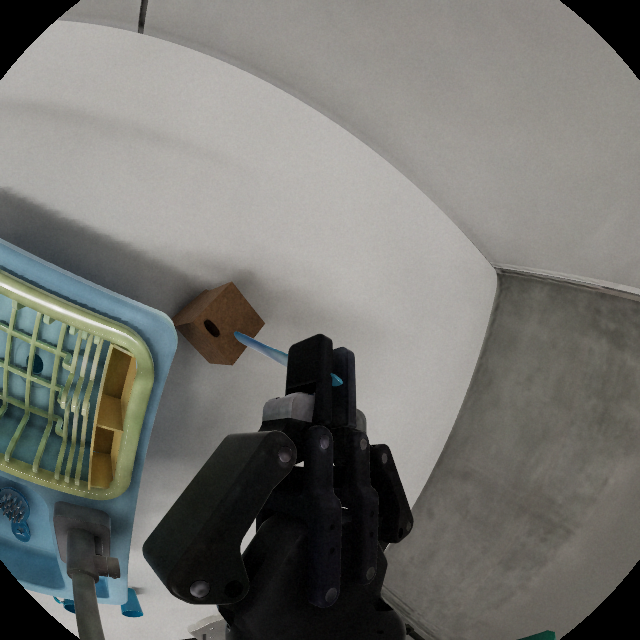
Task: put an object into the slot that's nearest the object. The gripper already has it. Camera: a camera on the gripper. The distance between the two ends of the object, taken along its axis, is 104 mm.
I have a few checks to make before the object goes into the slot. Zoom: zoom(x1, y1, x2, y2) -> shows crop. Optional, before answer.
zoom(190, 280, 300, 390)
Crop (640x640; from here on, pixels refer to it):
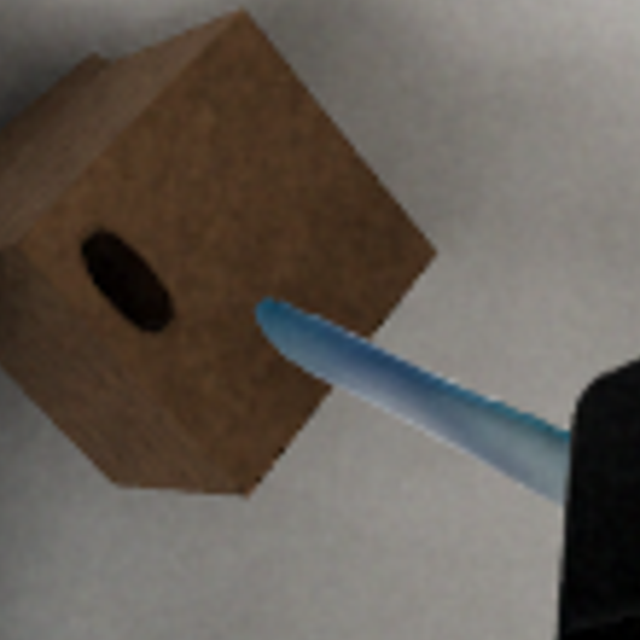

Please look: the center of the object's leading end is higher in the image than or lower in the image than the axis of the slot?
lower

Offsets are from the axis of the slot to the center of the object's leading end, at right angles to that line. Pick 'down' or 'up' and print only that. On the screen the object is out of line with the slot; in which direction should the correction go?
up

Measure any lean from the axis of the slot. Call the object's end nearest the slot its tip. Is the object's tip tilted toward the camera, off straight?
No.

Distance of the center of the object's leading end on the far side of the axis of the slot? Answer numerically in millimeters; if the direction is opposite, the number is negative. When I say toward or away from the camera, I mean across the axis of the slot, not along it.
8.3

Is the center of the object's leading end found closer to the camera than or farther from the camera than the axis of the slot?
farther

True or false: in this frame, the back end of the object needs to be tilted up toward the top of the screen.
True

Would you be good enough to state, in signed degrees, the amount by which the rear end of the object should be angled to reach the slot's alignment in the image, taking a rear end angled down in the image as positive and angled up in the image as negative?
-13°

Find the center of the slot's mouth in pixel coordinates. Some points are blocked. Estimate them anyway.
(127, 282)

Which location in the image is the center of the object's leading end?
(268, 324)

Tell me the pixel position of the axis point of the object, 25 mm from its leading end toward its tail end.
(363, 371)

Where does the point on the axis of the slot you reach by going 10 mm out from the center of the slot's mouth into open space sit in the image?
(162, 276)

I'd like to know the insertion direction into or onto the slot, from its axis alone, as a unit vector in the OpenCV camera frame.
[-0.74, 0.09, 0.67]

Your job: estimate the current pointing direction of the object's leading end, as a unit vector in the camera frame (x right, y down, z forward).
[-0.66, -0.15, 0.74]

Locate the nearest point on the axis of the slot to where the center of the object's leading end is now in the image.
(201, 270)

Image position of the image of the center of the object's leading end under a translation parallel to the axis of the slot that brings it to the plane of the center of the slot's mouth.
(190, 331)
